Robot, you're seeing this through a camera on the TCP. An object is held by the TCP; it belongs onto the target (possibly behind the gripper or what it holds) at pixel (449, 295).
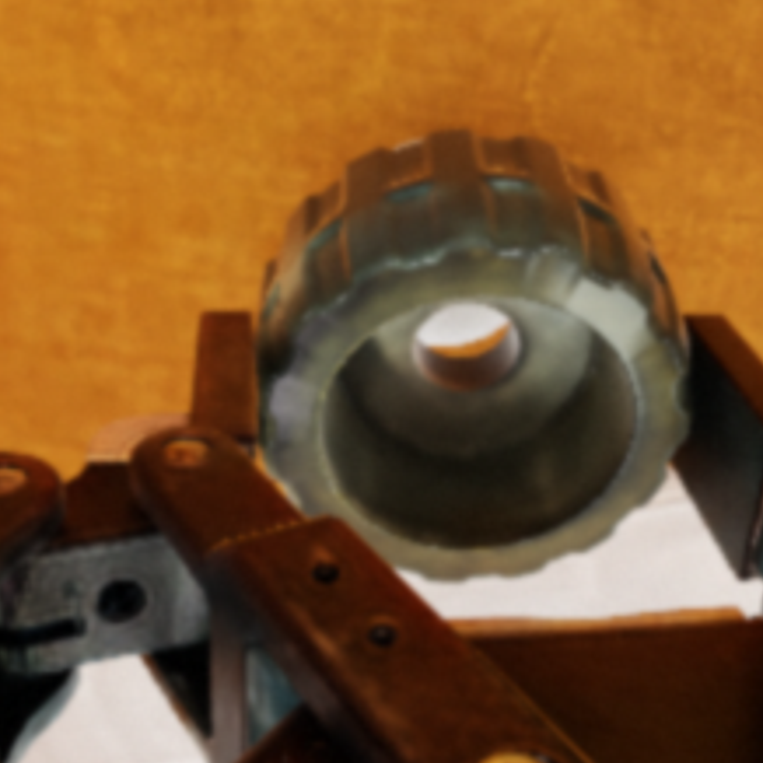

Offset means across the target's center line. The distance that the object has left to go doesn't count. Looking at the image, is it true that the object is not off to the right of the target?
No
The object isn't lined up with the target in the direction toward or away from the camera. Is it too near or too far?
Too near
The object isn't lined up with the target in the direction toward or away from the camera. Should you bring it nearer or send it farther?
Farther
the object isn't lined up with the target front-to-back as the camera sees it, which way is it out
forward, toward the camera
